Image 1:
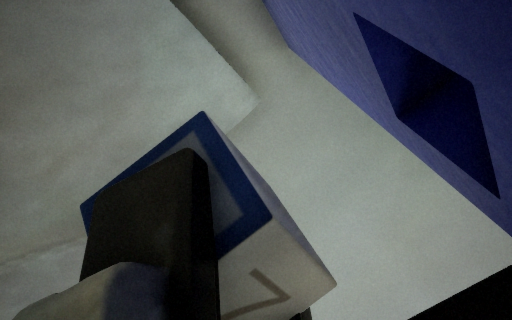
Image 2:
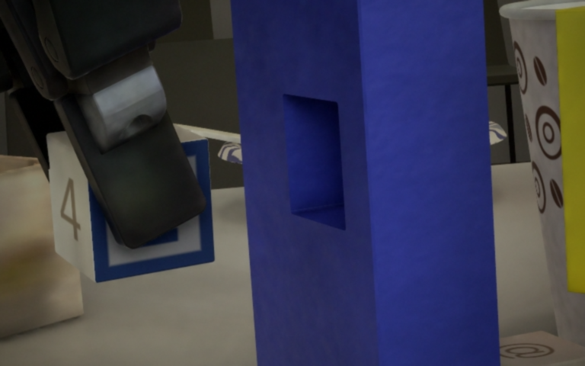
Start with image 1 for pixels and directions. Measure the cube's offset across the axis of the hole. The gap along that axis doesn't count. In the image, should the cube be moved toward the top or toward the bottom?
Bottom
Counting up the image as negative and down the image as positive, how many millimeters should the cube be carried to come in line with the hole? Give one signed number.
+3.5 mm
